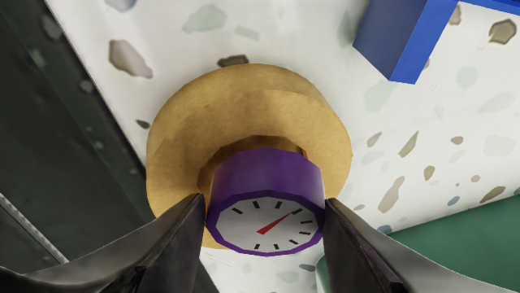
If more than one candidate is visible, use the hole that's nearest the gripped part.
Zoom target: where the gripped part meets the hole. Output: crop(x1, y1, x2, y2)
crop(140, 60, 360, 280)
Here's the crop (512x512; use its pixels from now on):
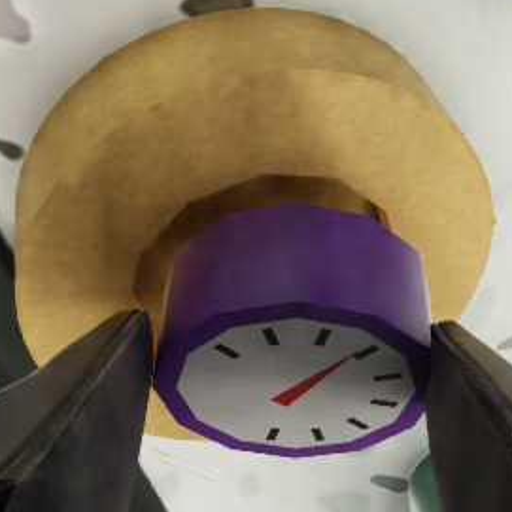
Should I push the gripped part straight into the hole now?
Not yet. Swing the gripped part's tail end 16.0° right and 4.7° towards the camera, pivoting on its leading end. Shift the gripped part 5 mm left and 4 mm away from the camera. Then guide it straight in.
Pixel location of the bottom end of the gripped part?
(296, 292)
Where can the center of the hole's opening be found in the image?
(267, 285)
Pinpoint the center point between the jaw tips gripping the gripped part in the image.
(297, 299)
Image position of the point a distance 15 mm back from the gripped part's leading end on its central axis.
(296, 363)
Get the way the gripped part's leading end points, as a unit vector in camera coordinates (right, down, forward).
[0.02, -0.72, 0.69]
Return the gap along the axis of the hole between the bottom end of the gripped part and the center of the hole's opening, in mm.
8
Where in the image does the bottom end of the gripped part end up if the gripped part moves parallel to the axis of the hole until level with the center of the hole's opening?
(285, 261)
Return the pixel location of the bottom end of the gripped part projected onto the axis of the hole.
(277, 316)
